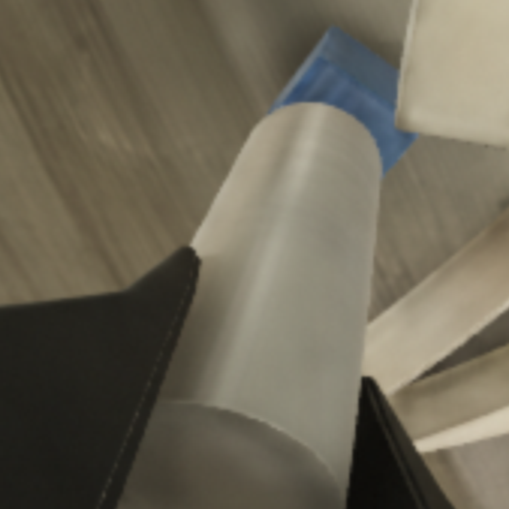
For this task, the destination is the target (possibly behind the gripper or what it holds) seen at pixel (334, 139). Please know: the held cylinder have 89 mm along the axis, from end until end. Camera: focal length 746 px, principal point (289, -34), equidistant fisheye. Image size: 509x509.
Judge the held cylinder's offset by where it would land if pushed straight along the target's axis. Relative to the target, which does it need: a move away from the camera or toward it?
toward
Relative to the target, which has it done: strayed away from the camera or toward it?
away
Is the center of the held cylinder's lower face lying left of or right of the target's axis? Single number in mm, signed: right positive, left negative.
-3.0
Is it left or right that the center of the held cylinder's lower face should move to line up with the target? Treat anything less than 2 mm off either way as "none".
right
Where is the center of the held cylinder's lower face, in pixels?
(311, 167)
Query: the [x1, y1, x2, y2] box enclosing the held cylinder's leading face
[243, 102, 381, 227]
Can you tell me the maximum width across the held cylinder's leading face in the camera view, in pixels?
139 px
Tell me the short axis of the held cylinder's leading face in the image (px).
123 px
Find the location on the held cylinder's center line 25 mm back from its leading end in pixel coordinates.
(294, 224)
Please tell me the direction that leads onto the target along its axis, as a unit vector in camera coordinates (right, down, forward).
[0.16, -0.15, 0.97]
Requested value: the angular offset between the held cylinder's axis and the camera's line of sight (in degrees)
26°
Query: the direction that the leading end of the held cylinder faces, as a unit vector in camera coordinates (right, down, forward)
[0.15, -0.16, 0.98]
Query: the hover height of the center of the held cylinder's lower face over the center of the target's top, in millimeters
13.9 mm
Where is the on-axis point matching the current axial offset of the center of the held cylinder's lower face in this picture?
(327, 164)
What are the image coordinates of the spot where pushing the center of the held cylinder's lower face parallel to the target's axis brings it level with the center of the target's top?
(320, 142)
